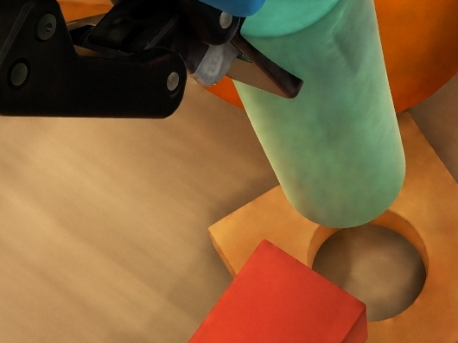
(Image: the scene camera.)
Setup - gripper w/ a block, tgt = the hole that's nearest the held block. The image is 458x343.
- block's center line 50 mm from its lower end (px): x=325, y=113
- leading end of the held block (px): x=342, y=168
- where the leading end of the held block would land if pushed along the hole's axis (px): x=347, y=217
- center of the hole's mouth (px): x=366, y=263
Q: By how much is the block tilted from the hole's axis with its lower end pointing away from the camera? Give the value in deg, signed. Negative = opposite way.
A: +0.9
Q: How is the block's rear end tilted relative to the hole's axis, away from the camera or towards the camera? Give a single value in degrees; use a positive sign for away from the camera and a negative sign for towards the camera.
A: -0.9
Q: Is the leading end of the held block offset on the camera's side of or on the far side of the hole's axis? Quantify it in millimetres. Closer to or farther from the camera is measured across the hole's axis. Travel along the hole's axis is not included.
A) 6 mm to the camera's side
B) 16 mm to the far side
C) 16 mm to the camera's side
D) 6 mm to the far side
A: B
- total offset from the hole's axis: 16 mm
